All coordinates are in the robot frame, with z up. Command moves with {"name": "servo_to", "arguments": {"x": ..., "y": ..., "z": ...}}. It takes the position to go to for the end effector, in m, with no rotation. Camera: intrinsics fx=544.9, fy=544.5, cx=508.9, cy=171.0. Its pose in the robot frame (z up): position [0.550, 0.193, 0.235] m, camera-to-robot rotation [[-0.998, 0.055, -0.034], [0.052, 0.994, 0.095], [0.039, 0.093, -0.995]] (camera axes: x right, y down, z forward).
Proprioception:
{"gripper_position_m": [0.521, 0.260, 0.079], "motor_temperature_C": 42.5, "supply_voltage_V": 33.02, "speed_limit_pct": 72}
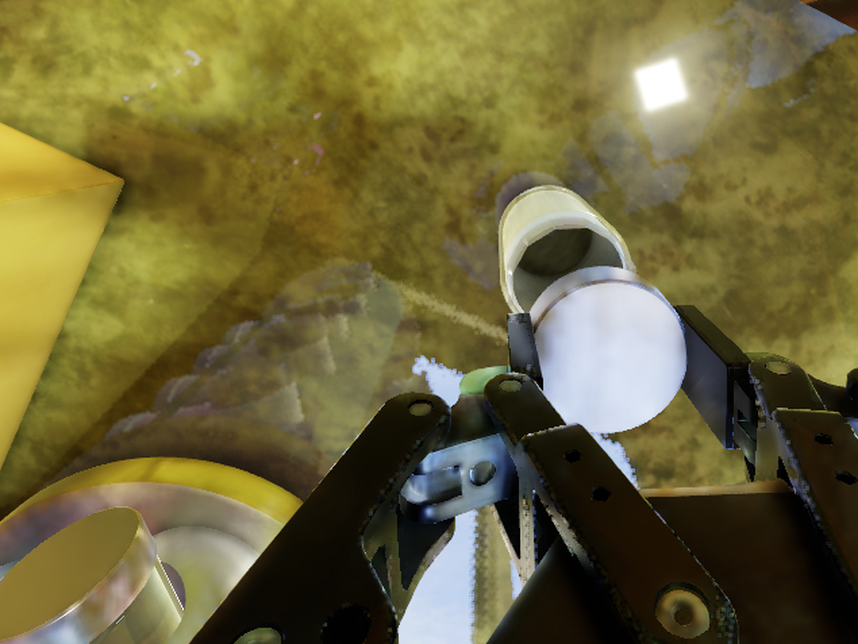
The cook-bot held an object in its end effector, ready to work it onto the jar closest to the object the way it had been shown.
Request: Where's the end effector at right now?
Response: [0.521, 0.260, 0.079]
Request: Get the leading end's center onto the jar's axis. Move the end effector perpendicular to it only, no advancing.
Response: {"name": "servo_to", "arguments": {"x": 0.528, "y": 0.245, "z": 0.079}}
